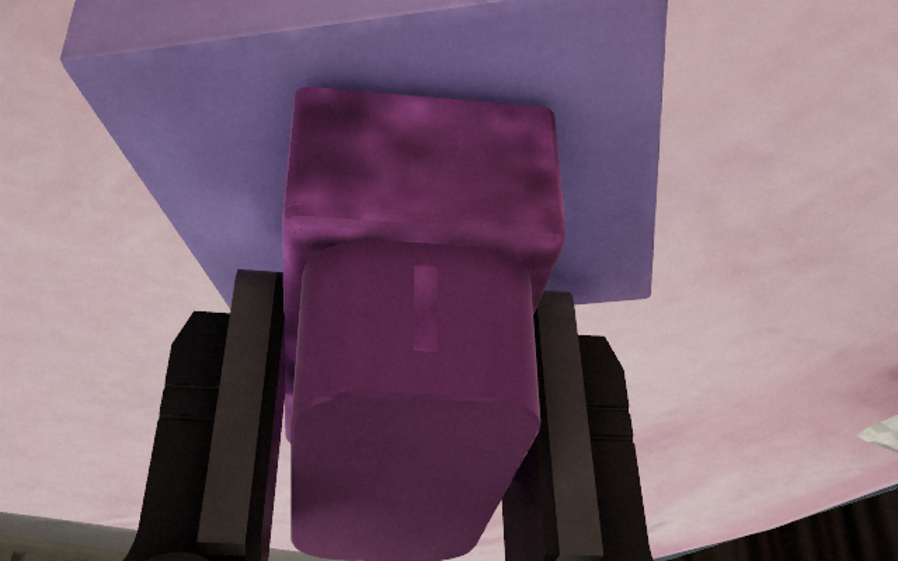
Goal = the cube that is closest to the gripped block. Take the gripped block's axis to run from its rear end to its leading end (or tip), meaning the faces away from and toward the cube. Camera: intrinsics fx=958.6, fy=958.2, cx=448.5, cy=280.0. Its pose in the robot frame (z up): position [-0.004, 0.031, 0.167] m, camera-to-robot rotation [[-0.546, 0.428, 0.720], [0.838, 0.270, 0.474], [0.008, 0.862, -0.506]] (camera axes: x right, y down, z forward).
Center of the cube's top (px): (404, 203)
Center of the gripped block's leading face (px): (402, 245)
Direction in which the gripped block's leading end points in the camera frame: [-0.01, -0.85, 0.53]
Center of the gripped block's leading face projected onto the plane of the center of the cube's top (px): (402, 229)
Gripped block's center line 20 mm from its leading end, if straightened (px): (399, 372)
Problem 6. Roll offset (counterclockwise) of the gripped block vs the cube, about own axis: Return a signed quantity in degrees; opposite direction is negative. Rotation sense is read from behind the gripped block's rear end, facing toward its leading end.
-16.7
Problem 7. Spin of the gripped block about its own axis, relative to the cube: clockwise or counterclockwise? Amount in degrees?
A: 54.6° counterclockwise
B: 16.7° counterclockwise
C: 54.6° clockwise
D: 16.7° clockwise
D
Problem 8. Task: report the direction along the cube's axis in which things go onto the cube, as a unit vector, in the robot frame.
[0.00, 0.00, -1.00]
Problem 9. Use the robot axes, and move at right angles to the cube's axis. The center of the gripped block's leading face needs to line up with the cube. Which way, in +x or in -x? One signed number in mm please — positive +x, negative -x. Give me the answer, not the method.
-5.7
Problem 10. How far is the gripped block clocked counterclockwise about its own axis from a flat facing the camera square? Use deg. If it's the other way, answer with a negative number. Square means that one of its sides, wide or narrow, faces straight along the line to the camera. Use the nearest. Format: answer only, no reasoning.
-5.2
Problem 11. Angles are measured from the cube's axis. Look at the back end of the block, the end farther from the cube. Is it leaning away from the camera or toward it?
Toward it
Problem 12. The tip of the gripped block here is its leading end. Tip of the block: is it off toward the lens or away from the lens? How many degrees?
Away from the lens, 1.6°
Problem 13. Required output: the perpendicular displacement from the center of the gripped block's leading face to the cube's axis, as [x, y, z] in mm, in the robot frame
[-5.7, -3.1, 0.0]
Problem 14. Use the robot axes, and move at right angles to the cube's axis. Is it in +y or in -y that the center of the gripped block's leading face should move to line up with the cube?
-y
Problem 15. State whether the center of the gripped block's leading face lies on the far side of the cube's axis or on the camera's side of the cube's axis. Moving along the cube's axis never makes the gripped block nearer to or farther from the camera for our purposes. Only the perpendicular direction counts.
Far side
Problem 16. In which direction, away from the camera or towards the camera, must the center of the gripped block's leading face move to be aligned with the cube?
Towards
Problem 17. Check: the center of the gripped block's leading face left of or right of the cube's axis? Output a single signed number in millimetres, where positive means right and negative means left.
-0.2
